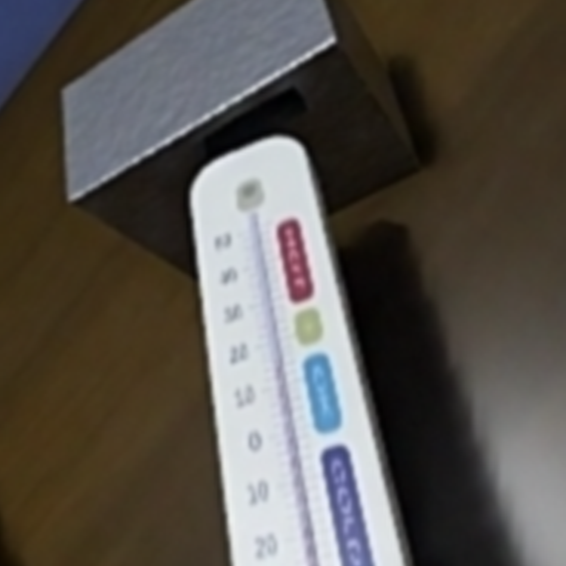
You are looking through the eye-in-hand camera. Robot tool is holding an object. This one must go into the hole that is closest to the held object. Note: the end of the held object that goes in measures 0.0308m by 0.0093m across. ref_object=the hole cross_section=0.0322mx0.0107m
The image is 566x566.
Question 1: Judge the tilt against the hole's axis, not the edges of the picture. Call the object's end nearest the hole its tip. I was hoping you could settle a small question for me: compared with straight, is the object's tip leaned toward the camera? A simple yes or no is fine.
No

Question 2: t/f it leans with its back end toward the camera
true

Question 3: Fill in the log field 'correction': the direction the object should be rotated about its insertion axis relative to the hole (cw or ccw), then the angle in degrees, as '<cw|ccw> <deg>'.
ccw 9.8

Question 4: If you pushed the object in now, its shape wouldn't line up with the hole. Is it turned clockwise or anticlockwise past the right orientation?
It's turned clockwise past it.

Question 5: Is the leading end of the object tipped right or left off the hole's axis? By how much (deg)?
0.9° right

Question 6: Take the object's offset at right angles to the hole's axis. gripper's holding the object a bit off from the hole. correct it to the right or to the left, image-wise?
to the right

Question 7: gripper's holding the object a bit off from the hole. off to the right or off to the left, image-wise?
to the left

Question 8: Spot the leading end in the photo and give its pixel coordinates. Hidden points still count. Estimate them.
(248, 158)

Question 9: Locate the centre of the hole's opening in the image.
(248, 127)

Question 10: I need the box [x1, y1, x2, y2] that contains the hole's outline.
[193, 88, 308, 164]

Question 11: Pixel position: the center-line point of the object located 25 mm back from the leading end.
(261, 234)

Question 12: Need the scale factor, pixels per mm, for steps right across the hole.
3.8

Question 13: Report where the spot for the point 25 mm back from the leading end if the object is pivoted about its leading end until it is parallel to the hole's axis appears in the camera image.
(264, 238)

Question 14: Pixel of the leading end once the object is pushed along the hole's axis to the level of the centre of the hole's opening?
(241, 128)
